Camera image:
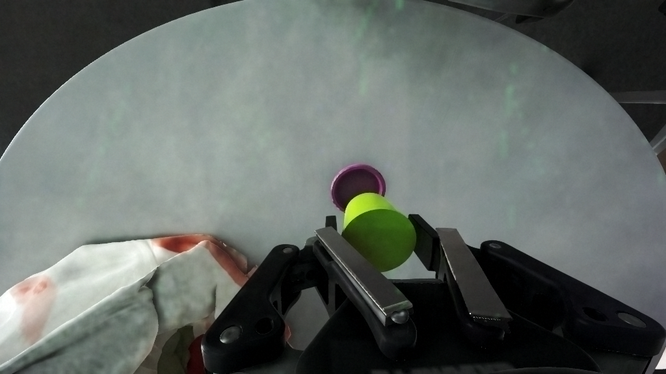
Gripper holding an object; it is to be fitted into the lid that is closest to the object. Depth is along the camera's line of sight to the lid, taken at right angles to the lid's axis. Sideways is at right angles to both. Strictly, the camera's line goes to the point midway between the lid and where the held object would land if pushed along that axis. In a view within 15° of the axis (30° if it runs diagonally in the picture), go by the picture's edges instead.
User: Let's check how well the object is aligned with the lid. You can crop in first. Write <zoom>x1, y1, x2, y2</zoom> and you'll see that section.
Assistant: <zoom>310, 150, 440, 280</zoom>
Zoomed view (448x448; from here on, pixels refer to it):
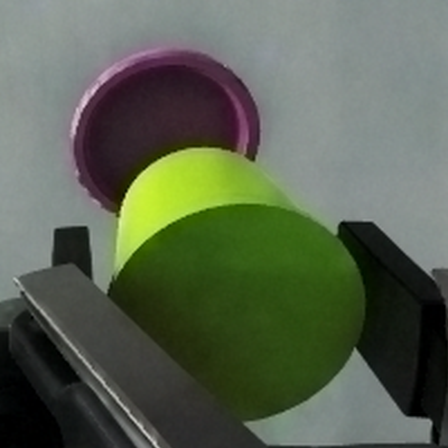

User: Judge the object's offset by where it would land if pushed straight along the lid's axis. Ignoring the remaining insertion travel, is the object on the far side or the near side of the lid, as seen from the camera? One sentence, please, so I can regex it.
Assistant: It is on the far side.

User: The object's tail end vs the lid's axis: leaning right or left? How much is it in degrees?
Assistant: 1.5° right
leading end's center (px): (198, 216)
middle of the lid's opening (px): (165, 141)
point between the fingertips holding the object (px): (206, 261)
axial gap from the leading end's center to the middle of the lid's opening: 26.3 mm
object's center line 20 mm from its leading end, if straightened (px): (213, 254)
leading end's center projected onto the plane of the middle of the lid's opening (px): (182, 177)
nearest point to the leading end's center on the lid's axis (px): (178, 176)
